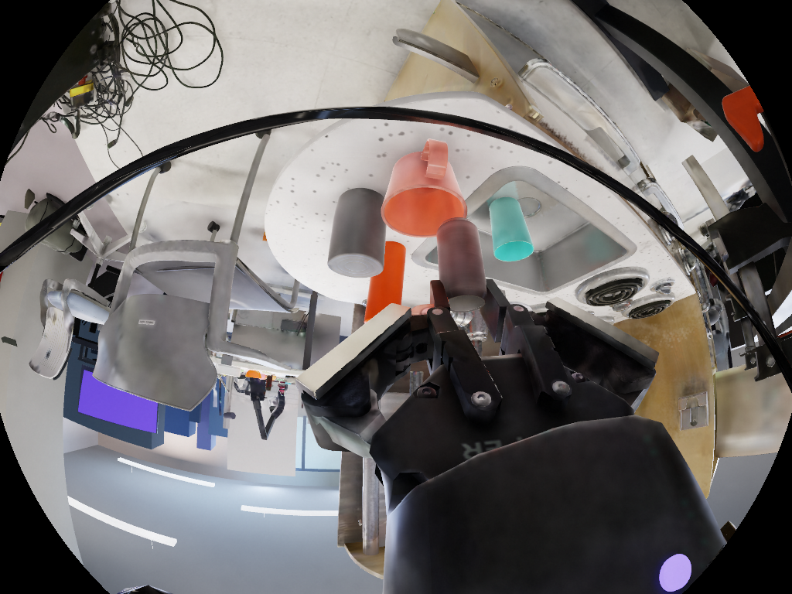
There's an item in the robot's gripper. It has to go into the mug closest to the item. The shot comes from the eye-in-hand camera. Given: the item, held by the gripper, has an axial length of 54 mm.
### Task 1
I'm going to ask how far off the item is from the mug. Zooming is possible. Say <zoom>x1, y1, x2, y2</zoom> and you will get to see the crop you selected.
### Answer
<zoom>340, 160, 550, 370</zoom>
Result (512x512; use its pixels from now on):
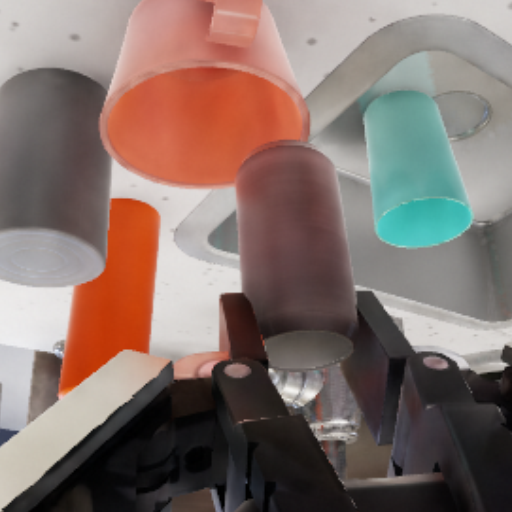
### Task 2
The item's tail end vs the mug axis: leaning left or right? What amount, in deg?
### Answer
1° right
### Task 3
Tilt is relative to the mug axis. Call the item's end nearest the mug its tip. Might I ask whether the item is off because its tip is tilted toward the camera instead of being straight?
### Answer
No
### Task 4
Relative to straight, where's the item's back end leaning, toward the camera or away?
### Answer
It's leaning toward the camera.
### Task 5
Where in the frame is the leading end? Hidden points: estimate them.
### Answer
[284, 168]
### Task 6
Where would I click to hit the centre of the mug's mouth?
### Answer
[205, 133]
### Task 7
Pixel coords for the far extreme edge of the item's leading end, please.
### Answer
[284, 196]
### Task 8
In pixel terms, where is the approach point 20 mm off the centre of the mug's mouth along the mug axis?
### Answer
[207, 194]
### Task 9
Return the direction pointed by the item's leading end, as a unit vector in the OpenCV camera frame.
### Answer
[0.03, -0.90, 0.44]
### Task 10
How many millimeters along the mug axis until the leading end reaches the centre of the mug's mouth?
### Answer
11.1 mm
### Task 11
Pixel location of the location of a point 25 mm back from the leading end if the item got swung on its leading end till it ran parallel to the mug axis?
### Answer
[291, 250]
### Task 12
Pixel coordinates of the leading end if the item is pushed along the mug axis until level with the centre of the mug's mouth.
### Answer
[281, 135]
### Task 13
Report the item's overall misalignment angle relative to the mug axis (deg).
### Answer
5
